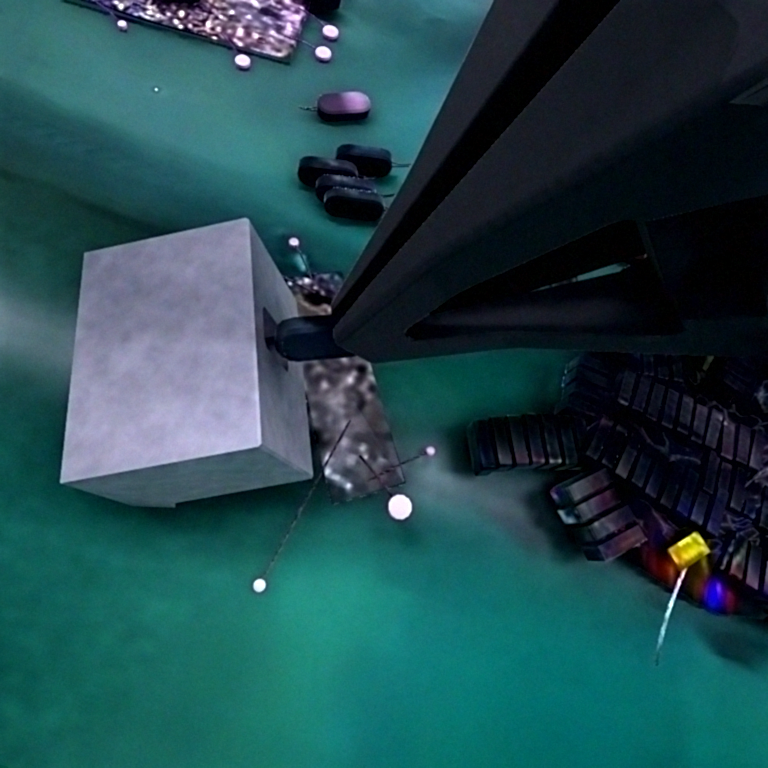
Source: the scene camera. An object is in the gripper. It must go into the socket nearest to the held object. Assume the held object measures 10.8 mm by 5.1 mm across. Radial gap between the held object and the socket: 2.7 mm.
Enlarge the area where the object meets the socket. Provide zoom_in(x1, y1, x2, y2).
zoom_in(210, 270, 350, 410)
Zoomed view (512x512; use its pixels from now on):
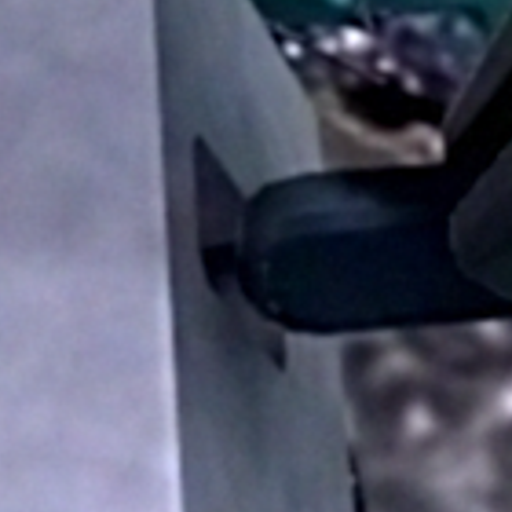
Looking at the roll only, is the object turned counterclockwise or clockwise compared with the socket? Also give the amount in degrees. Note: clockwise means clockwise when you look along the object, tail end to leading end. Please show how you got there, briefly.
Across its leading end, its midline runs from x=238, y=292 to x=238, y=232
Matched to the socket, that would run from x=240, y=299 to x=237, y=225
So it's rolled about 16° clockwise
=> 16° clockwise
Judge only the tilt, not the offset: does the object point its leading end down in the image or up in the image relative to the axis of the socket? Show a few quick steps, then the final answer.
Leading end at x=238, y=262
10 mm back along its center line: x=402, y=249
If it were straight, that would be at x=397, y=230
The difference has a component of 19.2 px down in the image
At about 16.4 px/mm, that's 19.2 / 16.4 = 1.2 mm
Its tail end leans asin(1.2 / 10) = 7° that way, so its leading end points up in the image
=> up
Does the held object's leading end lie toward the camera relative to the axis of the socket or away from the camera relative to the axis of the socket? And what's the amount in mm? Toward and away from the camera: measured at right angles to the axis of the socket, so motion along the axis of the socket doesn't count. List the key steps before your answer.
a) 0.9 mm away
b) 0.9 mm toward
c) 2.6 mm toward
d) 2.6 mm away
Leading end at x=238, y=262, socket at x=242, y=257
Gap along the axis ≈ 0.4 mm
Pushed straight in, it lands at x=231, y=263
Its miss has a component of 11.5 px toward the camera
Scale that way ≈ 4.4 px/mm
Offset = 11.5 / 4.4 = 2.6 mm
=> c
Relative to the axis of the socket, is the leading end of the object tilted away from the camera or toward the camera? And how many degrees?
9° toward
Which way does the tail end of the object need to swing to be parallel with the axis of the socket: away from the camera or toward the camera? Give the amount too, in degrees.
9° toward
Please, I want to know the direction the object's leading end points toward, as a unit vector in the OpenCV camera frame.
[-0.99, 0.09, -0.11]
